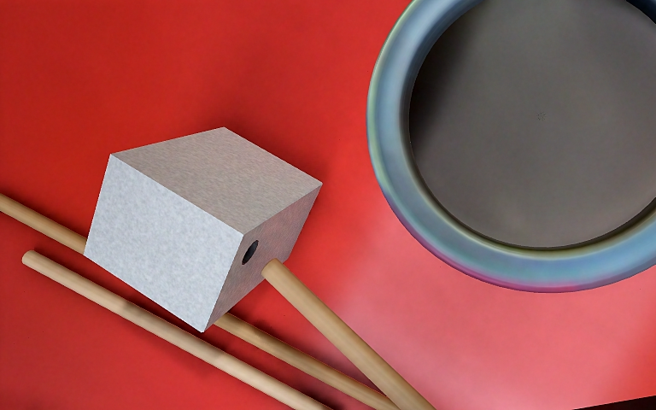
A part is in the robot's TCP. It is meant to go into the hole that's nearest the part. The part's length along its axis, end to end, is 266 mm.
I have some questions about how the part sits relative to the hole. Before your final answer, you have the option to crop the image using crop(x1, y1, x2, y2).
crop(230, 210, 400, 380)
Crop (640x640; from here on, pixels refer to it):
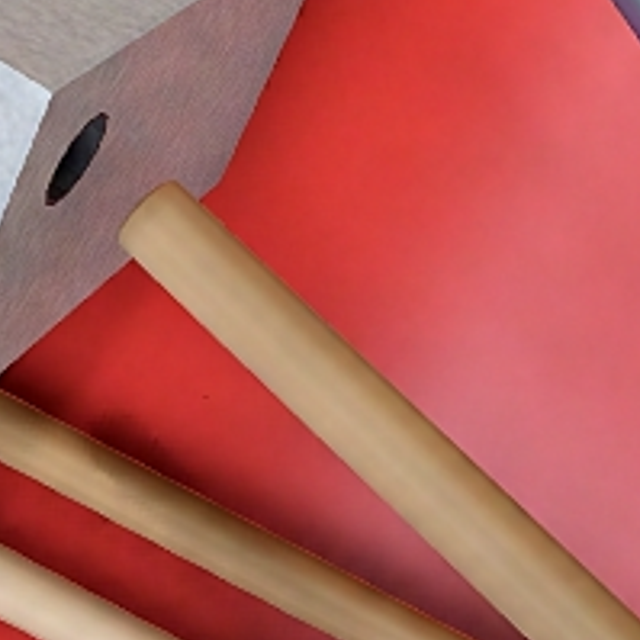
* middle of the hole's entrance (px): x=77, y=159
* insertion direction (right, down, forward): [-0.85, -0.49, 0.18]
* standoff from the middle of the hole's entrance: 0.56 cm
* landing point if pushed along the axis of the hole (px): x=86, y=172

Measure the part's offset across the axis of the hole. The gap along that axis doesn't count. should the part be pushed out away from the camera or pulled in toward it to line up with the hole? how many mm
pulled in toward the camera, 4.6 mm

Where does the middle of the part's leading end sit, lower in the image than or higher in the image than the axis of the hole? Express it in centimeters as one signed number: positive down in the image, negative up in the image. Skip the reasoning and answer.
0.05
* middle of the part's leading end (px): x=145, y=209
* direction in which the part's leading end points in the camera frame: [-0.73, -0.64, 0.24]

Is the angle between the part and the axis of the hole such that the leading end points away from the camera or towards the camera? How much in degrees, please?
away, 2.1°

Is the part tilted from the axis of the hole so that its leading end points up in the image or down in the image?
up
